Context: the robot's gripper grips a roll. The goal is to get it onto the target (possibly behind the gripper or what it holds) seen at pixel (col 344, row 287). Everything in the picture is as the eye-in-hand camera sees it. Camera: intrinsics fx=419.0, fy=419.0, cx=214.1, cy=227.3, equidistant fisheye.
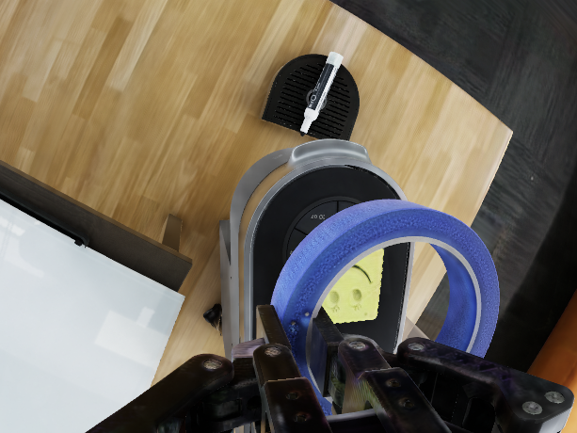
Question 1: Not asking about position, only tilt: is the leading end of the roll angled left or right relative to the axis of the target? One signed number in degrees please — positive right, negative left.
1
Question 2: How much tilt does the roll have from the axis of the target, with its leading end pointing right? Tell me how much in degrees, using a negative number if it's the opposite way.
1
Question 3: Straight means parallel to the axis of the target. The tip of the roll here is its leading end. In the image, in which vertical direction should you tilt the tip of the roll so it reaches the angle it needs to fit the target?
Up
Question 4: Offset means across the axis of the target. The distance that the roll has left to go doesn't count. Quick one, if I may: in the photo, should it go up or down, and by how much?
Down, 16 mm
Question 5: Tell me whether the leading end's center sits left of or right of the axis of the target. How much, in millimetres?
left, 8 mm
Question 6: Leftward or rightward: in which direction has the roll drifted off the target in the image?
Leftward
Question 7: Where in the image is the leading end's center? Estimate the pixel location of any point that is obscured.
[379, 311]
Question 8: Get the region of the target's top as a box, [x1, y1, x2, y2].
[302, 246, 385, 327]
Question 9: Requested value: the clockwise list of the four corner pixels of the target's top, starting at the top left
[306, 251], [385, 246], [377, 320], [302, 327]
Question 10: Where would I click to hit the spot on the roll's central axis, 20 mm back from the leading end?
[396, 330]
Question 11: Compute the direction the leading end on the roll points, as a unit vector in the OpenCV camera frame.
[-0.02, -0.20, 0.98]
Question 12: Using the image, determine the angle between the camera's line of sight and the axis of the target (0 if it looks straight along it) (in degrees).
30 deg
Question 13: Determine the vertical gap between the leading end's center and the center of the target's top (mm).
69 mm
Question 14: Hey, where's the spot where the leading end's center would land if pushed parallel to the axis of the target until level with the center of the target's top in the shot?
[334, 263]
